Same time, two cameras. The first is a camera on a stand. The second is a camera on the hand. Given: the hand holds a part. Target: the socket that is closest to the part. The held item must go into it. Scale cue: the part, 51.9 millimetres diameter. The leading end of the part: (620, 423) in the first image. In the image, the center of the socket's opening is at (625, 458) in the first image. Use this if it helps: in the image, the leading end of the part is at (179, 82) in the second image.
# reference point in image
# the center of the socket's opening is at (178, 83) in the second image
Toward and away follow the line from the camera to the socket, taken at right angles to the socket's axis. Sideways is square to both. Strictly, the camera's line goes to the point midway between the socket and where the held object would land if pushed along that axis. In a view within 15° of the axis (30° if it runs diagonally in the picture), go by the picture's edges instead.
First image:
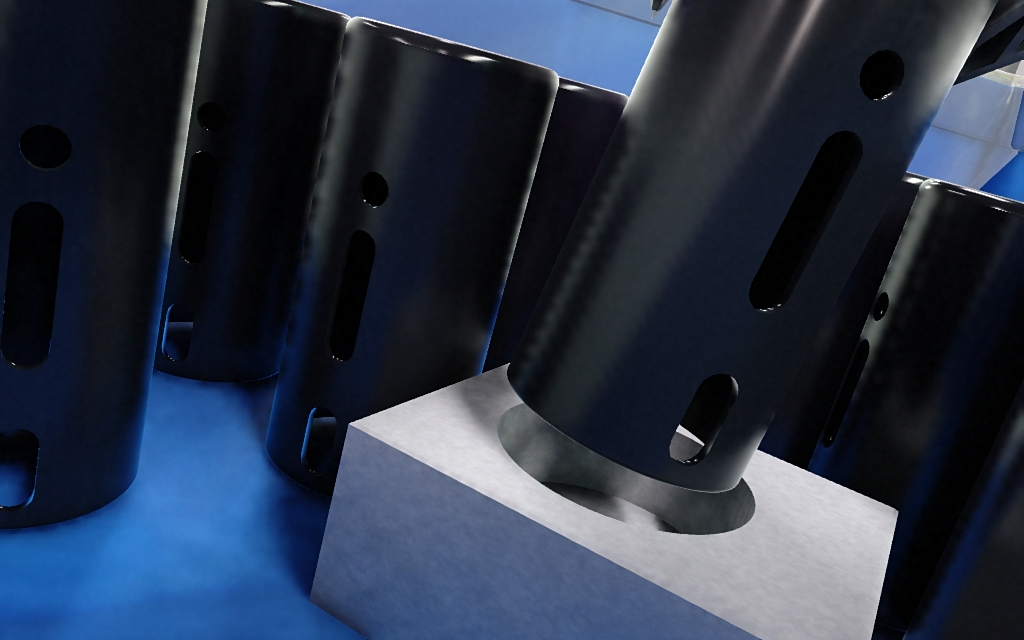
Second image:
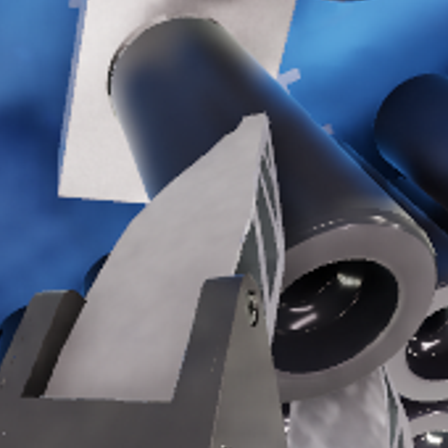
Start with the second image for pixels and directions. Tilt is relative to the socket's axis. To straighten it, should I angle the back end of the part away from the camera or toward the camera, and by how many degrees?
Toward the camera, 9 degrees
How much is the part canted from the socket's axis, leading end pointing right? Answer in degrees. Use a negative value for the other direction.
-1
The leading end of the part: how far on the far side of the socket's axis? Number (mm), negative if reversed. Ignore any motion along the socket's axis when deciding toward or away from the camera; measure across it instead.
-3
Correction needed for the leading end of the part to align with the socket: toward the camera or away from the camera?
Away
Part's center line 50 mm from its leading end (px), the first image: (730, 200)
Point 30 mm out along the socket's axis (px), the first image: (668, 326)
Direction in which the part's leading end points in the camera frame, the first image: [-0.40, 0.89, 0.22]
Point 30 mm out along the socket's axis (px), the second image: (195, 111)
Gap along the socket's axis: 8 mm
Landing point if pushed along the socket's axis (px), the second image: (175, 75)
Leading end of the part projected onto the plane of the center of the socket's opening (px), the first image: (610, 455)
